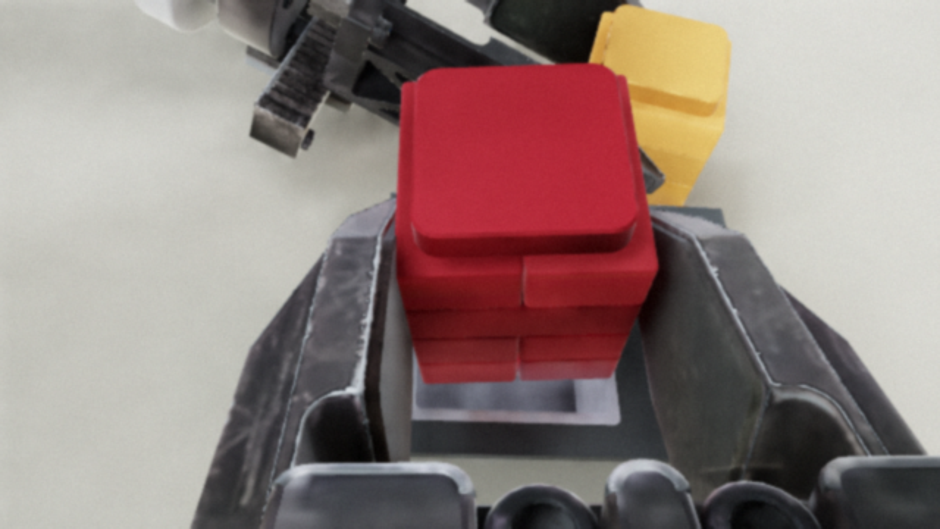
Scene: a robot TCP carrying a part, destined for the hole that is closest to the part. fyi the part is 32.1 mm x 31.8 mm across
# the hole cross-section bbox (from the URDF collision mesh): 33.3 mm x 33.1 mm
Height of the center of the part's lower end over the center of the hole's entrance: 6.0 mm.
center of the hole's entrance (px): (509, 325)
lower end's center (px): (512, 297)
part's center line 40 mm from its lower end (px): (519, 158)
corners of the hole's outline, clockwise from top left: (422, 247), (589, 254), (608, 413), (415, 408)
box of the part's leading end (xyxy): [422, 220, 613, 384]
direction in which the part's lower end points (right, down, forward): [0.03, 0.49, 0.87]
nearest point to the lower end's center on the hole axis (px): (513, 309)
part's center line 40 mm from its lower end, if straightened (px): (552, 143)
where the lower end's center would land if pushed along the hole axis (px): (508, 313)
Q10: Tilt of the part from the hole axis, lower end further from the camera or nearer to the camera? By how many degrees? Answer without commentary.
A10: further, 5°
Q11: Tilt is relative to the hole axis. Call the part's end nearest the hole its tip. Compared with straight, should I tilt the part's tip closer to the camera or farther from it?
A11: Closer to the camera.
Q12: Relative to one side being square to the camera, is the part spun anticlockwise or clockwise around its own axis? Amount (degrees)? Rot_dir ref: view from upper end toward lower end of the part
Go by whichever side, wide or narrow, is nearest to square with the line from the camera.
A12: anticlockwise, 5°
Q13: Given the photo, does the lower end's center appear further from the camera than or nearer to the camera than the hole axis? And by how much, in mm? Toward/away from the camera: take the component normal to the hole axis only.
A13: further, 2.3 mm
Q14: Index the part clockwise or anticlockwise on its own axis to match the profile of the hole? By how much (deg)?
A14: clockwise, 1°
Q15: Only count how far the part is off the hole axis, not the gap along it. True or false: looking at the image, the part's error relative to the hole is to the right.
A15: False
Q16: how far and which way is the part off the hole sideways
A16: 0.7 mm left
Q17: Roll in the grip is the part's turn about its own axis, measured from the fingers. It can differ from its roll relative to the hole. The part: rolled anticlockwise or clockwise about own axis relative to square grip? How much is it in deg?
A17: anticlockwise, 1°
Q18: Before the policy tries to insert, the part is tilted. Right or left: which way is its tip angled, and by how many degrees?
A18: Right, 5 degrees
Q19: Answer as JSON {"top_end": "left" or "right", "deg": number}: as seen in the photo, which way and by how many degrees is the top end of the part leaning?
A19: {"top_end": "left", "deg": 5}
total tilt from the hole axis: 7°
